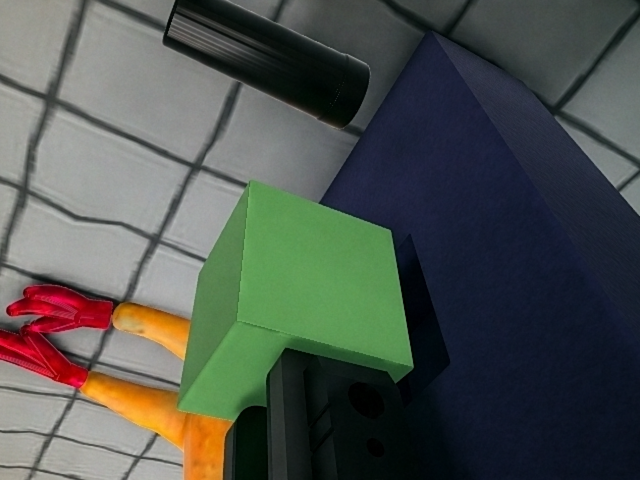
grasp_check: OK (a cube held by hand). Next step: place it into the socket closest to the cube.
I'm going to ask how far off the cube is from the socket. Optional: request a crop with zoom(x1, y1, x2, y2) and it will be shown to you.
zoom(150, 110, 520, 480)
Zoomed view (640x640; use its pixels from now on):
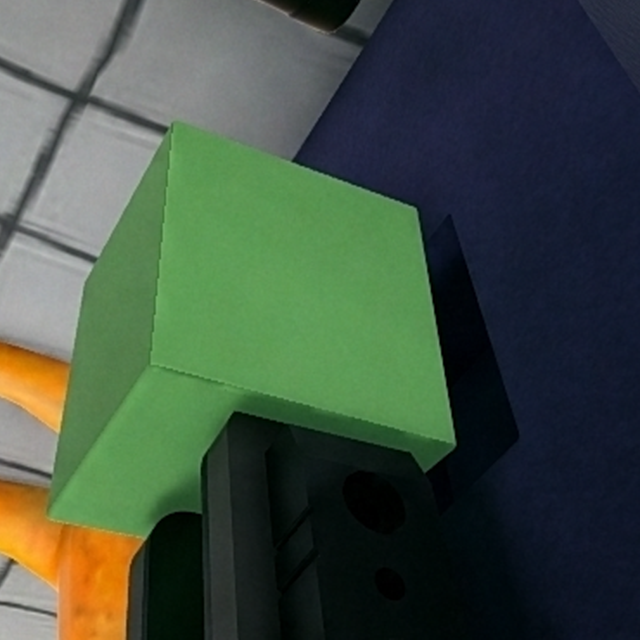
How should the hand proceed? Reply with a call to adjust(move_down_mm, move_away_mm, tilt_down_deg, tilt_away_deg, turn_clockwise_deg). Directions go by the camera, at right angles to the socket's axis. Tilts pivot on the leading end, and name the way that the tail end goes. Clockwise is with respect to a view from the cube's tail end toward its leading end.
adjust(0.2, -0.8, -1, 0, -7)
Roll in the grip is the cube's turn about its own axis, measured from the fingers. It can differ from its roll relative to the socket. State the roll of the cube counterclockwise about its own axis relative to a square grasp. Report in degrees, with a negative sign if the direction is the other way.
-6
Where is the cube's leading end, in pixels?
(364, 386)
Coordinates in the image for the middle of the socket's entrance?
(402, 399)
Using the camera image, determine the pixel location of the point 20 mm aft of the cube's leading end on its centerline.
(227, 348)
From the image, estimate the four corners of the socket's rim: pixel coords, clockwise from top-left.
(450, 211), (520, 437), (350, 603), (323, 374)
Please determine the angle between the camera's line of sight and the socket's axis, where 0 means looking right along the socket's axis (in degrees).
60
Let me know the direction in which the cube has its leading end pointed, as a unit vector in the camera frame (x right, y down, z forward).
[0.89, 0.30, 0.35]
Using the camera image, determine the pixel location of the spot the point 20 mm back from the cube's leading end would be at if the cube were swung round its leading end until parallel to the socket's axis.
(228, 345)
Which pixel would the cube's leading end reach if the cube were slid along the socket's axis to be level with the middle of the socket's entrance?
(399, 397)
